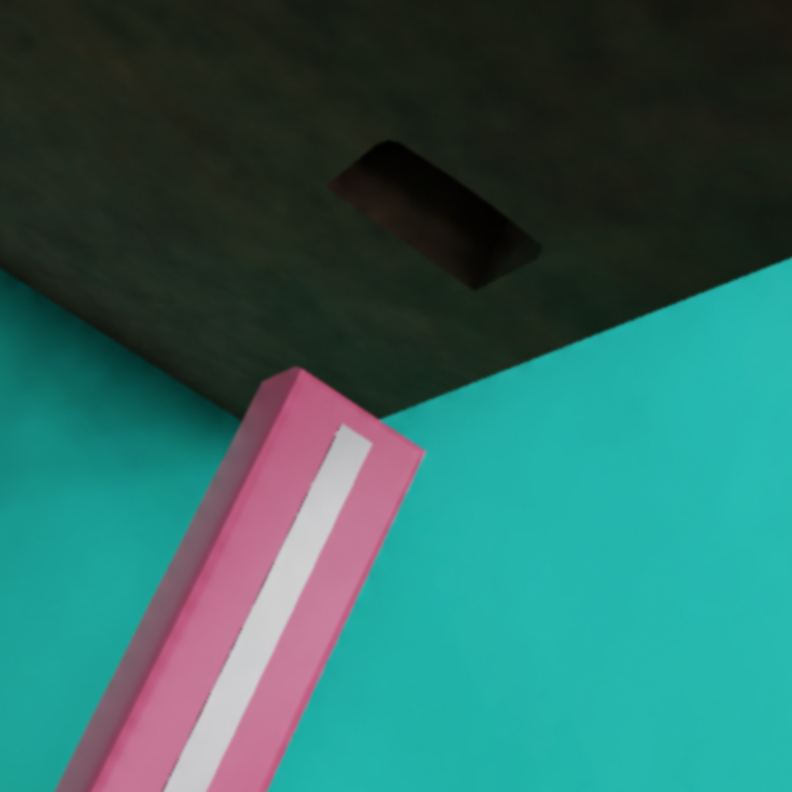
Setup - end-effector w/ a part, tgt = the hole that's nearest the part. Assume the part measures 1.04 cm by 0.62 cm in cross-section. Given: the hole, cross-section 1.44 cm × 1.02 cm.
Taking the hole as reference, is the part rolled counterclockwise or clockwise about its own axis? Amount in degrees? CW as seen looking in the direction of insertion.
2 degrees clockwise
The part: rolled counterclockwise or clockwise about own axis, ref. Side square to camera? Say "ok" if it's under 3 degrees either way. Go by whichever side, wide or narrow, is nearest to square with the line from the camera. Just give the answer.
clockwise
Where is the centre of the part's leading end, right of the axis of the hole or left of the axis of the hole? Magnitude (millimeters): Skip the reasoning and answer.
0.5 mm right
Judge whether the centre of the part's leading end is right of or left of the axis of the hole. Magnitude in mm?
0.5 mm right
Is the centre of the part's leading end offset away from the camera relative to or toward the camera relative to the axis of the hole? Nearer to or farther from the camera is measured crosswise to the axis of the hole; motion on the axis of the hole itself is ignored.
toward
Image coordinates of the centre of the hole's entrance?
[435, 217]
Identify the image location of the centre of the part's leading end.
[346, 414]
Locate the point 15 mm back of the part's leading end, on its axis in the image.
[247, 618]
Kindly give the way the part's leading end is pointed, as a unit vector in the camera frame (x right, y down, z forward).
[0.44, -0.87, 0.24]
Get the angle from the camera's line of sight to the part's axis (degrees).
68
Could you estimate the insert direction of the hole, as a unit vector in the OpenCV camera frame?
[0.45, -0.86, 0.25]
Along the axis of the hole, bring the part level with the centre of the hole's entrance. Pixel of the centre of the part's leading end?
[460, 182]
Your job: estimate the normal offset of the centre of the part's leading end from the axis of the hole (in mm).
5.3
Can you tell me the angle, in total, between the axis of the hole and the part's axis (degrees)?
1
